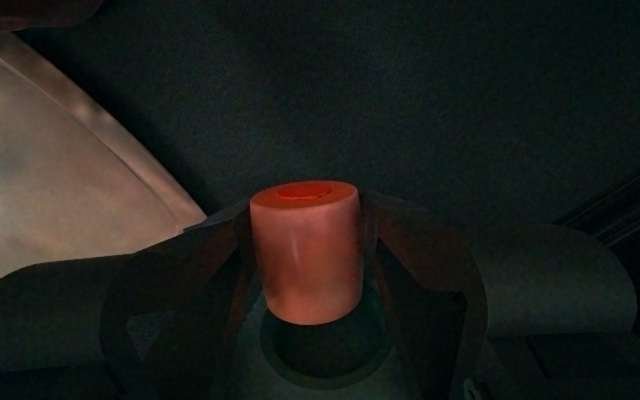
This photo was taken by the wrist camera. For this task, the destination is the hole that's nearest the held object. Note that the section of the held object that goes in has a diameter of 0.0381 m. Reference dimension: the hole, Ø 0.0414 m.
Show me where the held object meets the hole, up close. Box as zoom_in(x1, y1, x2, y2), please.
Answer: zoom_in(180, 110, 470, 400)
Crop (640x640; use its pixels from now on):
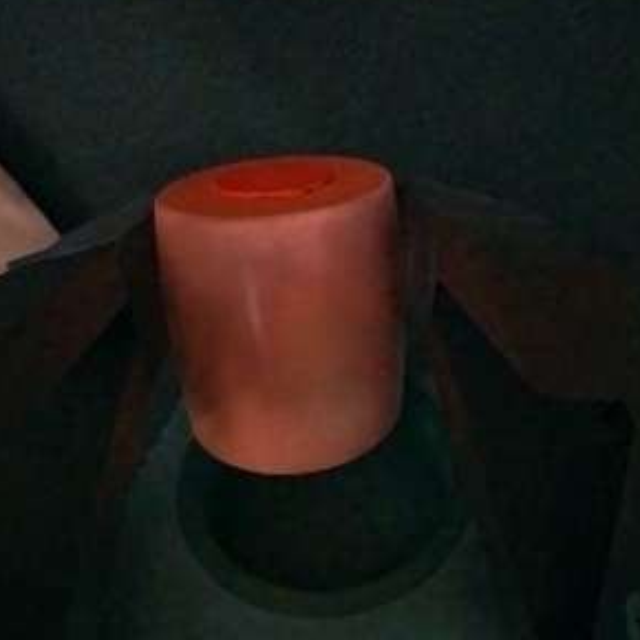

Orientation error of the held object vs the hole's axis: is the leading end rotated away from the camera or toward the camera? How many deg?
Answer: 10° toward

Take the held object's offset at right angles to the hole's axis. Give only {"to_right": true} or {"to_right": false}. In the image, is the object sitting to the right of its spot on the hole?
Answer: {"to_right": false}

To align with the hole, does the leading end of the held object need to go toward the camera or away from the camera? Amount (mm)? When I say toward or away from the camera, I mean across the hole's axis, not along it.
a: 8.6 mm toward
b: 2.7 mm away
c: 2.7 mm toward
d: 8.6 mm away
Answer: a

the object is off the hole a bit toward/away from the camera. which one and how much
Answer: away, 8.6 mm

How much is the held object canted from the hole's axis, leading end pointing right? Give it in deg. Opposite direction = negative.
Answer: -1
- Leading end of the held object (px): (296,403)
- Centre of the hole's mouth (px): (323,465)
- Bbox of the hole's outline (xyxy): [198, 377, 452, 590]
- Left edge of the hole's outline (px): (198,483)
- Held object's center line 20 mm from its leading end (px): (285,297)
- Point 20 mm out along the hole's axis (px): (313,372)
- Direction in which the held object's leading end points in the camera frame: [0.08, 0.96, 0.28]
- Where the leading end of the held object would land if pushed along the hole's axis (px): (300,428)
